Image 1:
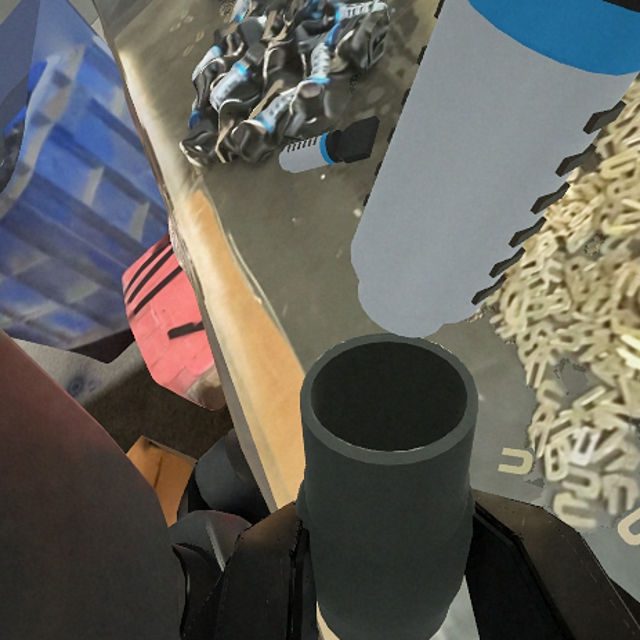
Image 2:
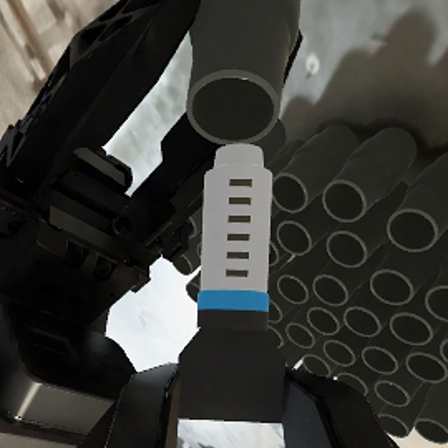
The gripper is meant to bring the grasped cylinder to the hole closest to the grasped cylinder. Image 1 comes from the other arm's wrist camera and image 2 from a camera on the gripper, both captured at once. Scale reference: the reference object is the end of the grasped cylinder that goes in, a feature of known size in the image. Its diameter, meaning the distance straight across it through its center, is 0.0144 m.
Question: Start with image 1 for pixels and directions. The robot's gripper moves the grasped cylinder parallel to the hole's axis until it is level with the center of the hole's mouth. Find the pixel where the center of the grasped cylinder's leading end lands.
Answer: (400, 374)
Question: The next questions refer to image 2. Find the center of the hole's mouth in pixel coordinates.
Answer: (231, 113)
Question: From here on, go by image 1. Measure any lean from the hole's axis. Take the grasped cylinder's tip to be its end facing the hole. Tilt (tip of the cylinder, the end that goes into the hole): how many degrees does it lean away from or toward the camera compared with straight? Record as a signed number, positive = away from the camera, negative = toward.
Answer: 8.9°
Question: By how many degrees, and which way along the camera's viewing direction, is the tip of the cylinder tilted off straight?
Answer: 8.9° away from the camera
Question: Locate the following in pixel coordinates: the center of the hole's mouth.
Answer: (388, 389)
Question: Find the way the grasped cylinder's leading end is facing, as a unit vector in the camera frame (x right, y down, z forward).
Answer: [-0.28, 0.55, 0.79]
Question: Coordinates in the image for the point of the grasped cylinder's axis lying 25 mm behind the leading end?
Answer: (517, 80)
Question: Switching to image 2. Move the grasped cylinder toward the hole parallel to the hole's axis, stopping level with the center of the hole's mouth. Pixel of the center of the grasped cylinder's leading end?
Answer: (244, 112)
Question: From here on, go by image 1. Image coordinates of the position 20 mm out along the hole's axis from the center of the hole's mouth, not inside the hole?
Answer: (390, 237)
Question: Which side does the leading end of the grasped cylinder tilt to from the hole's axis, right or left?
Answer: Left
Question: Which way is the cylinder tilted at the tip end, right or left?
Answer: Left
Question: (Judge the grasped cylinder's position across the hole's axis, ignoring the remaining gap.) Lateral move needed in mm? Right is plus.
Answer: -1.3 mm
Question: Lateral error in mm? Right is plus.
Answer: 1.3 mm
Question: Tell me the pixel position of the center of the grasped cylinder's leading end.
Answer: (402, 301)
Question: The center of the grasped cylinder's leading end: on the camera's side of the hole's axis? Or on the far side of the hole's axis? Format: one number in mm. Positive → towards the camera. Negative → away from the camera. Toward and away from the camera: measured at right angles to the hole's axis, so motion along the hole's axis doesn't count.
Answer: -2.4
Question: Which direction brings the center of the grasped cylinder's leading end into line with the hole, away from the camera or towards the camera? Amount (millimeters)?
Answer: Towards, 2.4 mm
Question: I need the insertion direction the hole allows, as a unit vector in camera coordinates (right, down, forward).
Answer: [0.04, 0.70, 0.71]
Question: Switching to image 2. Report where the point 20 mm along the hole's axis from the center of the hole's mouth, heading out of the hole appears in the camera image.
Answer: (221, 188)
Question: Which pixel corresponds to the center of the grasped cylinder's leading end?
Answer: (239, 152)
